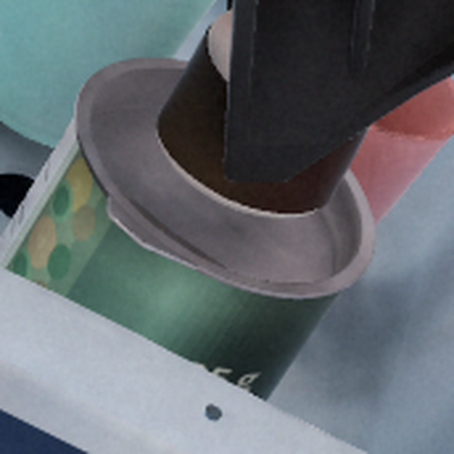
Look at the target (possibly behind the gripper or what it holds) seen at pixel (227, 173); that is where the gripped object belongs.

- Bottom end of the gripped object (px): (236, 173)

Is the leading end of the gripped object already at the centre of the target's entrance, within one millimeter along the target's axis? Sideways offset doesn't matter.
Yes
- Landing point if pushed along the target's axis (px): (234, 176)

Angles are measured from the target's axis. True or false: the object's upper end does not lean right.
true

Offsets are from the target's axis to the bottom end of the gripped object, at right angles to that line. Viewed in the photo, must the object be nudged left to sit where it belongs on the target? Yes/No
Yes
